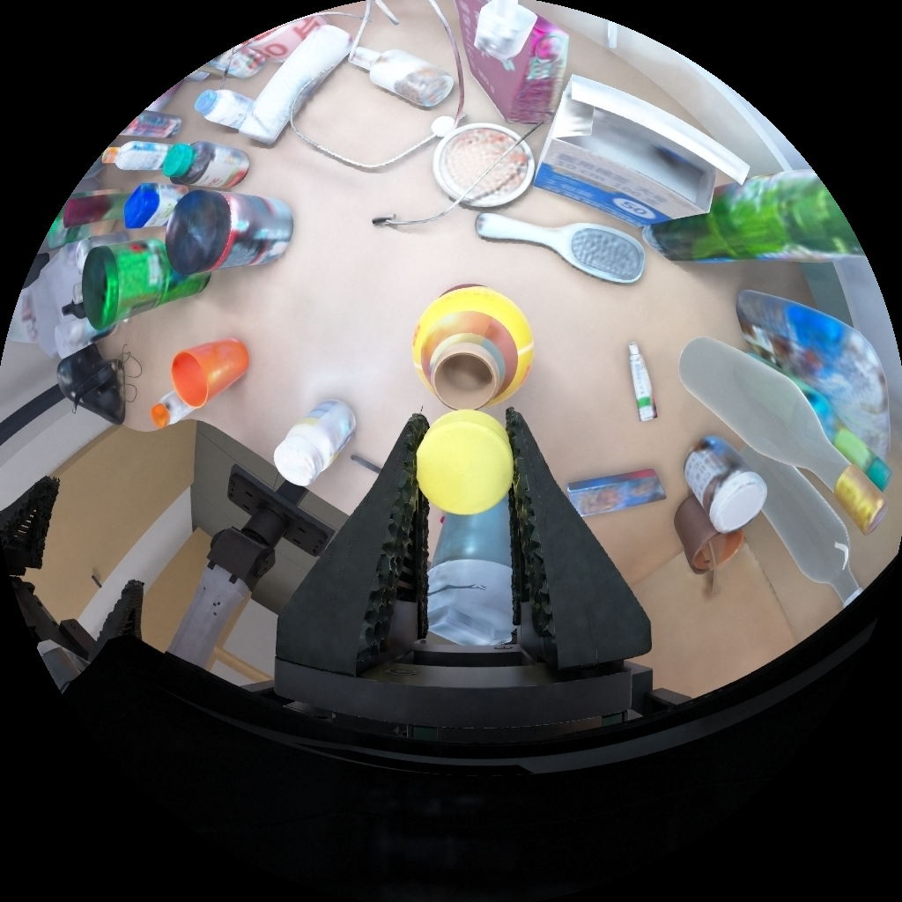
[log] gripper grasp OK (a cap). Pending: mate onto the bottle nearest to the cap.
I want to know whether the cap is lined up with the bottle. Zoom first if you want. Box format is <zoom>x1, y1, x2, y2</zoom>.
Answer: <zoom>320, 300, 580, 560</zoom>
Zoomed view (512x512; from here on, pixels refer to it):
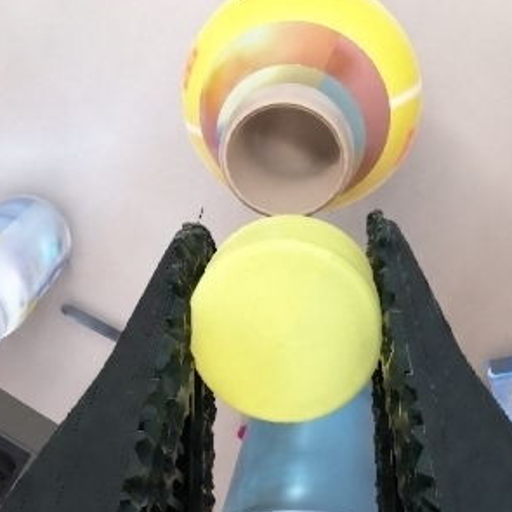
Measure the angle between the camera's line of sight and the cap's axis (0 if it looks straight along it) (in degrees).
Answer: 19 deg
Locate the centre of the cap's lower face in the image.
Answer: (290, 301)
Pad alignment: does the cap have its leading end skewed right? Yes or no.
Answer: yes
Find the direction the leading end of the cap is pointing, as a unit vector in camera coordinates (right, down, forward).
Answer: [0.11, -0.32, 0.94]
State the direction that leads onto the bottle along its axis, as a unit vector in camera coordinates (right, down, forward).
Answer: [0.12, -0.51, 0.85]
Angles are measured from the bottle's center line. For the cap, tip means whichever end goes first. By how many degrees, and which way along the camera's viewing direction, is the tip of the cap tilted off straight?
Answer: 12° away from the camera
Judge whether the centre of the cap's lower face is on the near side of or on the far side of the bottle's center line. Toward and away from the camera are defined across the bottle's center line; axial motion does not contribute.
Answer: far side
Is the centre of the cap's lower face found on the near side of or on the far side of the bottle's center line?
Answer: far side
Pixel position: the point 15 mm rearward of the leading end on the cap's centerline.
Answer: (284, 334)
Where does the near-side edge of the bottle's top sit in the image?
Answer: (295, 99)
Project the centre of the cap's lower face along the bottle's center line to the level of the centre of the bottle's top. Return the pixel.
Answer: (299, 240)
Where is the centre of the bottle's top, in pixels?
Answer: (284, 161)
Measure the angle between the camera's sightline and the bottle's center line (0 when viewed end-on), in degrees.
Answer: 19 deg
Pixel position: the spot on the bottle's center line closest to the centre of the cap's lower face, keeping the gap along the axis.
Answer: (271, 210)
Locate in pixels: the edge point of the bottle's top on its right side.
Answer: (348, 173)
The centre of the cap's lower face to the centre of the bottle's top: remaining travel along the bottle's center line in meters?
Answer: 0.0243 m
